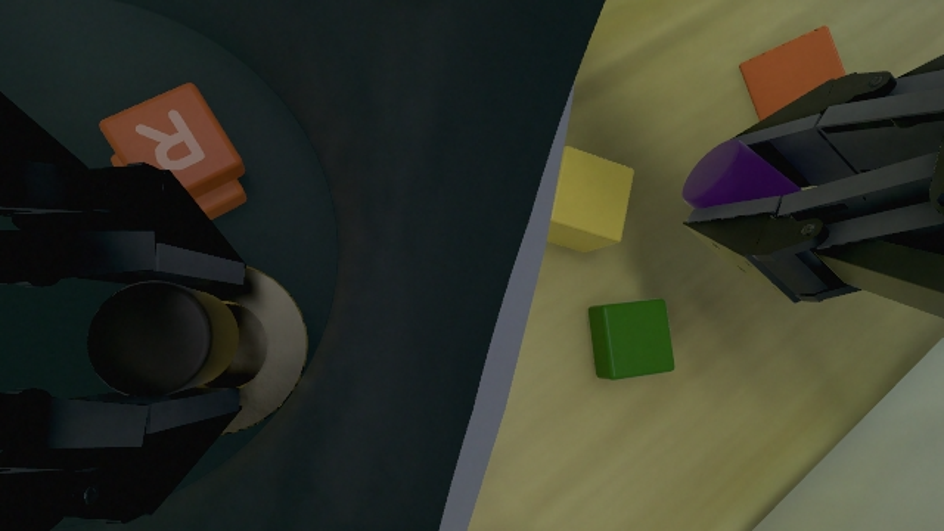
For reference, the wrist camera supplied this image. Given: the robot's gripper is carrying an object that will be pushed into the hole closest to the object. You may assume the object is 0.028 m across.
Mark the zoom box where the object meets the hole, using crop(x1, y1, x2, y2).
crop(70, 250, 350, 530)
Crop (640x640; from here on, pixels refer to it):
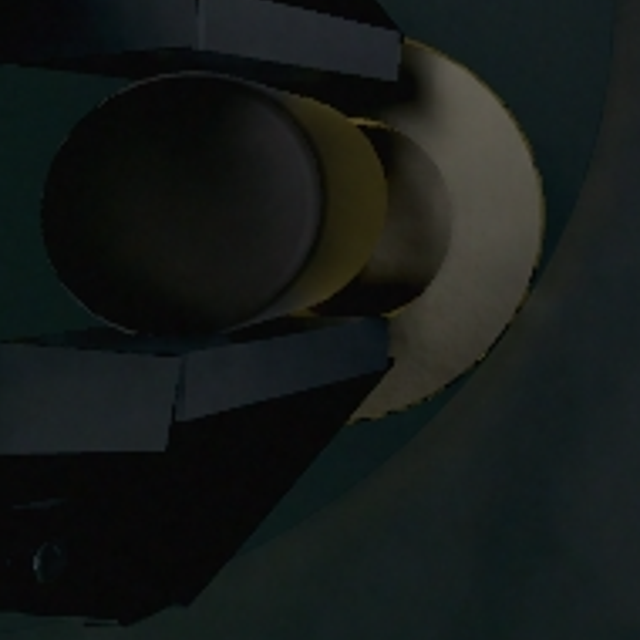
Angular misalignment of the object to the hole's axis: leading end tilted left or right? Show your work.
Leading end at (274, 203)
30 mm back along its center line: (194, 204)
If it were straight, that would be at (221, 205)
The difference has a component of 27.0 px left
At about 10.38 px/mm, that's 27.0 / 10.38 = 2.6 mm
Its tail end leans asin(2.6 / 30) = 5° that way, so its leading end points right
Final answer: right
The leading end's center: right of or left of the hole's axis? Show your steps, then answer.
Leading end at (274, 203), hole at (340, 224)
Gap along the axis ≈ 8.2 mm
Pushed straight in, it lands at (285, 203)
Its miss has a component of 55.5 px left
Scale that way ≈ 8.04 px/mm
Offset = 55.5 / 8.04 = 6.9 mm
Final answer: left
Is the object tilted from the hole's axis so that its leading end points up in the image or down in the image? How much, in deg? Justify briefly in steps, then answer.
Leading end at (274, 203)
30 mm back along its center line: (194, 204)
If it were straight, that would be at (221, 205)
The difference has a component of 1.2 px up in the image
At about 9.46 px/mm, that's 1.2 / 9.46 = 0.1 mm
Its tail end leans asin(0.1 / 30) = 0° that way
Final answer: 0°
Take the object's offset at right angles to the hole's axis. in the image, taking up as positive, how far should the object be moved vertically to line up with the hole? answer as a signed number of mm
-2.8 mm
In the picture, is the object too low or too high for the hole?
It's too high in the picture.
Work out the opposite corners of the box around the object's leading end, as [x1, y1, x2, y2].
[156, 96, 388, 312]
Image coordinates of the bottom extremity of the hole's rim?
(334, 332)
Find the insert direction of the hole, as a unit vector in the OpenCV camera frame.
[-0.28, 0.11, 0.95]
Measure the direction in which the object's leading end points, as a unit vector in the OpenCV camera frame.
[-0.19, 0.12, 0.97]
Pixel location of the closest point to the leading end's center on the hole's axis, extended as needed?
(331, 225)
